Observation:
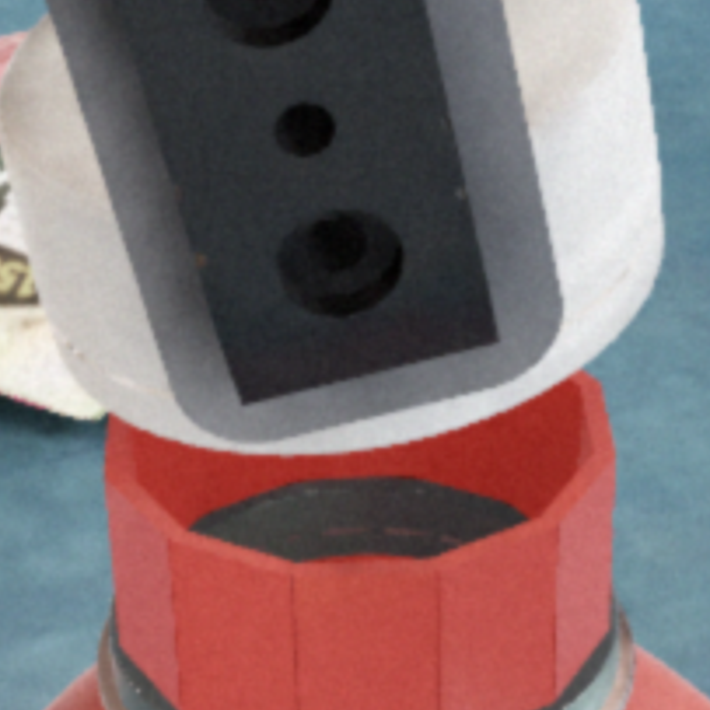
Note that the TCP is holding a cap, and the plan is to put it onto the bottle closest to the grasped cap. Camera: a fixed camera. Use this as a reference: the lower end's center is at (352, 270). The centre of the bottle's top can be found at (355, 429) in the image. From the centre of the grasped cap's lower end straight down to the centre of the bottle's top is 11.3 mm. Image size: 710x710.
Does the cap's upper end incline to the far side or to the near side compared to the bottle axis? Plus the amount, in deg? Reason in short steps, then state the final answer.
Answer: If it were straight, the cap would be seen about 61° from end-on
It's seen about 57° from end-on
Its upper end leans 61 - 57 = 4° to the near side, so its lower end points to the far side
Answer: Near side, 4°
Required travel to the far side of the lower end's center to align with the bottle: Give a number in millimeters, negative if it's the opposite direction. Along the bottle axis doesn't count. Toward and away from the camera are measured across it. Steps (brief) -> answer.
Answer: Lower end at (352, 270), bottle at (355, 429)
Gap along the axis ≈ 11.3 mm
Pushed straight on, it lands at (356, 416)
Its miss has a component of 13.0 px to the far side
Scale that way ≈ 7.88 px/mm
Offset = 13.0 / 7.88 = 1.6 mm
Answer: -1.6
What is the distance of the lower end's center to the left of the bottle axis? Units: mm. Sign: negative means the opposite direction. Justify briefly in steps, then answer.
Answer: Lower end at (352, 270), bottle at (355, 429)
Gap along the axis ≈ 11.3 mm
Pushed straight on, it lands at (356, 416)
Its miss has a component of 1.4 px right
Scale that way ≈ 14.75 px/mm
Offset = 1.4 / 14.75 = 0.1 mm
Answer: -0.1
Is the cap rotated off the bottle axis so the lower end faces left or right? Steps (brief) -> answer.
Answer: Lower end at (352, 270)
10 mm back along its center line: (328, 139)
If it were straight, that would be at (348, 132)
The difference has a component of 19.7 px left
At about 15.77 px/mm, that's 19.7 / 15.77 = 1.2 mm
Its upper end leans asin(1.2 / 10) = 7° that way, so its lower end points right
Answer: Right
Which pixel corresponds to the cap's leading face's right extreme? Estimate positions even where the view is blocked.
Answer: (662, 226)
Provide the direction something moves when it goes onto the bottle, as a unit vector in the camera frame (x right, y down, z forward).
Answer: [0.07, 0.83, 0.56]
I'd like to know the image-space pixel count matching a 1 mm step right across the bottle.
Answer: 14.8
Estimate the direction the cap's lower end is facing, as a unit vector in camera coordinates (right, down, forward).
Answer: [0.20, 0.78, 0.60]
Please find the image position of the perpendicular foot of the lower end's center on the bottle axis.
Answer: (351, 282)
